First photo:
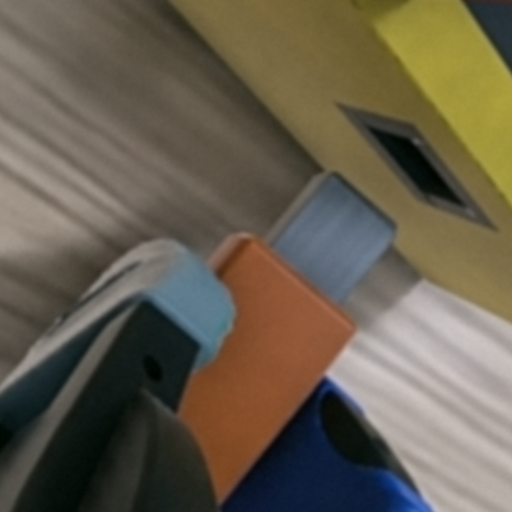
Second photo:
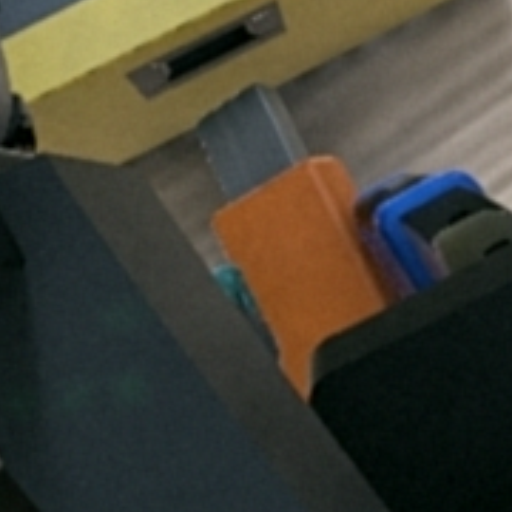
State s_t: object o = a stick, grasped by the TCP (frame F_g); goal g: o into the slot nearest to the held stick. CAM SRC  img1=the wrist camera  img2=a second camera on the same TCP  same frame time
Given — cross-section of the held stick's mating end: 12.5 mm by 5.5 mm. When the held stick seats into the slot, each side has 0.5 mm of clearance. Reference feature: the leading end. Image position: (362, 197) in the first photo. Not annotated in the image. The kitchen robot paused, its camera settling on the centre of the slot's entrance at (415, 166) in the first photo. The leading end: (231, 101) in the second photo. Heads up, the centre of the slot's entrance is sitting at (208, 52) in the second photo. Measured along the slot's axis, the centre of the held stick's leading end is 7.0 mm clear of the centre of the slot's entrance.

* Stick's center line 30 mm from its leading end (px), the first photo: (222, 367)
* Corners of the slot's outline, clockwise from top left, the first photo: (368, 127), (410, 140), (463, 205), (421, 189)
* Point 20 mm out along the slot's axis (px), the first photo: (326, 284)
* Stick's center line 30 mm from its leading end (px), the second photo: (319, 284)
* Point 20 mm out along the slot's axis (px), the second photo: (268, 171)
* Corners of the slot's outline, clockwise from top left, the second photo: (158, 66), (250, 21), (257, 37), (169, 81)
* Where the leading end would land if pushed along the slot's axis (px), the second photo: (212, 61)
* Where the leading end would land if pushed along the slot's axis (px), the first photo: (392, 157)

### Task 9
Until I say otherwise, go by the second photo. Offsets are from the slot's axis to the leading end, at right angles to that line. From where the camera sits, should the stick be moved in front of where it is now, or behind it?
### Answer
in front

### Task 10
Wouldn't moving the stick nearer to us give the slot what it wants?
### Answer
Yes

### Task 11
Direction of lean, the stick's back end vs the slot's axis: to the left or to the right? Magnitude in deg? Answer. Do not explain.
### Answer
Left, 1°

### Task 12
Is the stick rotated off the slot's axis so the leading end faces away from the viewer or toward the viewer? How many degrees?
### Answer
Toward, 2°

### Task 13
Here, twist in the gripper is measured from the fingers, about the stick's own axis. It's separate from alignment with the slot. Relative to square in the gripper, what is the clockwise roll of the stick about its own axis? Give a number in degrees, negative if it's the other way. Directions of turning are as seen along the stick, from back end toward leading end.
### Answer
-14

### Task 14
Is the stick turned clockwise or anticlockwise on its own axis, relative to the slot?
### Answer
Anticlockwise

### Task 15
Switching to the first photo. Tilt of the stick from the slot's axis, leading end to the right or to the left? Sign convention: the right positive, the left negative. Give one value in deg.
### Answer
2

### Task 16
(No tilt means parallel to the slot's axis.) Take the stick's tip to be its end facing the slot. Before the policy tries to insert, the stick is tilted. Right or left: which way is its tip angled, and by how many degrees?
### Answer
Right, 2 degrees
